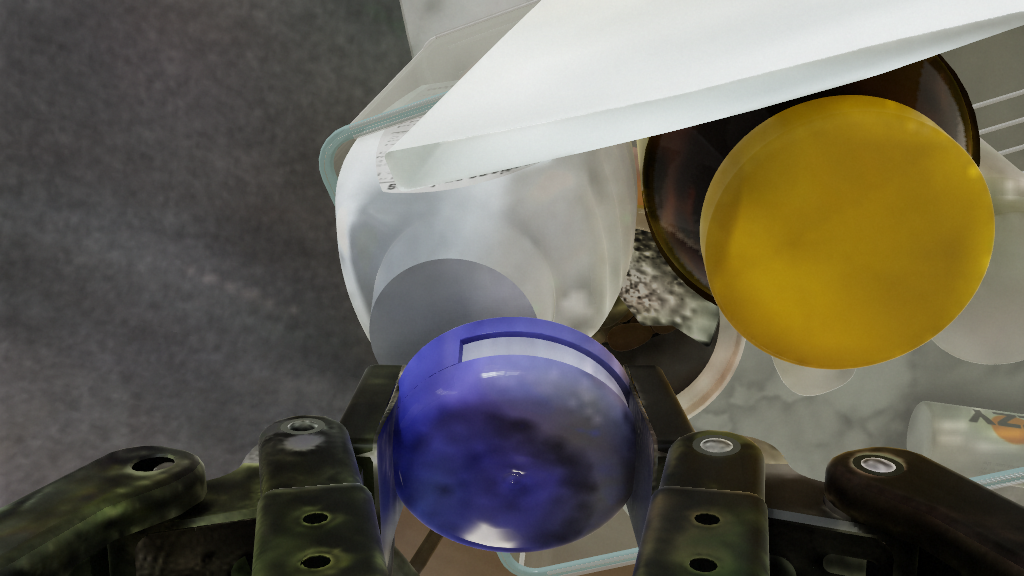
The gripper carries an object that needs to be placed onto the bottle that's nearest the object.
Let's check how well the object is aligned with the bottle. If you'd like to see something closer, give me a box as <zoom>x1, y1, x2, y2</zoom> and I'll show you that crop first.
<zoom>330, 116, 790, 576</zoom>
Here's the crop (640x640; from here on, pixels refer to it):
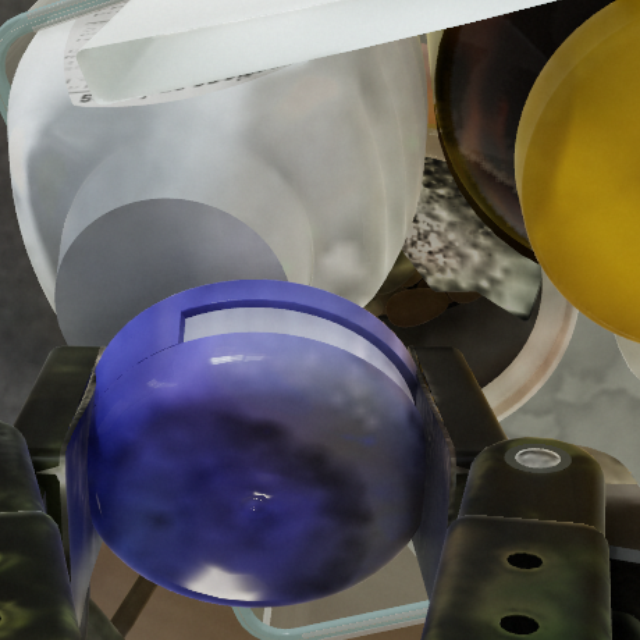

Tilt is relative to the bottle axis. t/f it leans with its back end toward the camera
false

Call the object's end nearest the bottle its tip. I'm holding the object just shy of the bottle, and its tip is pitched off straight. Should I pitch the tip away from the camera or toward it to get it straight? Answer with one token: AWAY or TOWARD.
AWAY

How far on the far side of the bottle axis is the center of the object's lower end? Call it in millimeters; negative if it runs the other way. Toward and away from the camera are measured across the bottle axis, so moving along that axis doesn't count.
4.4

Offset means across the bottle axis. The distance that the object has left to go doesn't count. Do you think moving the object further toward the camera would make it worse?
No

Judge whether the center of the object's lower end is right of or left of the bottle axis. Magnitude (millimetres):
12.9 mm right

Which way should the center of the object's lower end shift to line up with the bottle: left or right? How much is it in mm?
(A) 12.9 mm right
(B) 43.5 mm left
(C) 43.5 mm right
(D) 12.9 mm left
D

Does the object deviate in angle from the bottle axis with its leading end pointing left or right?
Left

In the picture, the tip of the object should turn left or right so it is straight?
right

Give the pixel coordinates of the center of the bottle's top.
[172, 308]

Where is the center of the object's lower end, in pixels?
[256, 410]

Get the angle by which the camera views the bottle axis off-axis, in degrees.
30

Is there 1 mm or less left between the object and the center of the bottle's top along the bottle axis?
No

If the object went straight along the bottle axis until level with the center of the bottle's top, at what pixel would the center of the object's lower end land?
[264, 359]

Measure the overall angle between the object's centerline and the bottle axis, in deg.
11

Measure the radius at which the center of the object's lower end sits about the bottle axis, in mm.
13.6
